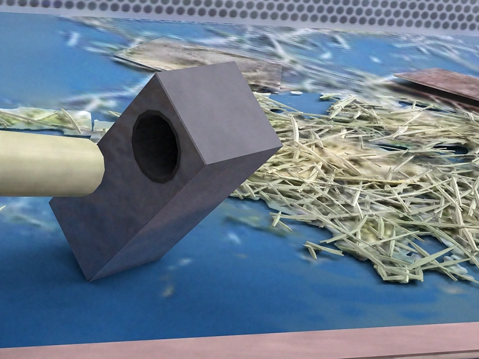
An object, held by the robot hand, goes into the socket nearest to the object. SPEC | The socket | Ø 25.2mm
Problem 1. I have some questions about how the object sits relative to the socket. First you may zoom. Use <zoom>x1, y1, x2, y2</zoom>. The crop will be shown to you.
<zoom>0, 0, 250, 250</zoom>
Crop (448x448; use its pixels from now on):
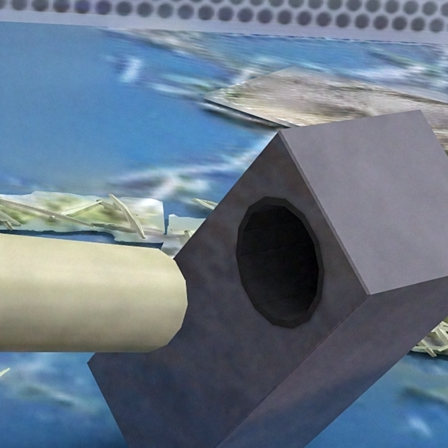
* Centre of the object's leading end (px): [143, 299]
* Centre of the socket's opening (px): [278, 262]
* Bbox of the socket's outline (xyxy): [241, 204, 318, 320]
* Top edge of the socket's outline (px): [265, 204]
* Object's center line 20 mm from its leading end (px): [80, 296]
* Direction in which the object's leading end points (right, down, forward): [0.45, 0.02, 0.89]
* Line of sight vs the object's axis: 37°
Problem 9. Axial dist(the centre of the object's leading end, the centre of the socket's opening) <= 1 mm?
No
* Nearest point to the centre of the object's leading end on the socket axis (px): [166, 287]
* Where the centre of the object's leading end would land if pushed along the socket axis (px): [255, 274]
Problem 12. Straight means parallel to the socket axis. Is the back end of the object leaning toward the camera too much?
Yes
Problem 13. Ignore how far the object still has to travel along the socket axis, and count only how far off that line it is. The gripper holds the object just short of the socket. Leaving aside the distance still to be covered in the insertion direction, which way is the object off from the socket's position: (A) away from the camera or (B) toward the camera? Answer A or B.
A
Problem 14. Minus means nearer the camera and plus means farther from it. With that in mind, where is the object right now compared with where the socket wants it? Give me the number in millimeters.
+8 mm
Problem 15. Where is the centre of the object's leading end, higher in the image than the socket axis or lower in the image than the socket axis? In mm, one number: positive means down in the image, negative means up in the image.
1
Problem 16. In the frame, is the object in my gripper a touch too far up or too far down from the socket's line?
down
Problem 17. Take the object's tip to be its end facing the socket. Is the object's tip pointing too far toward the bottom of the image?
Yes
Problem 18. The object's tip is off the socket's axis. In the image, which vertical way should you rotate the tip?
Up
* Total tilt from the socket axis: 22°
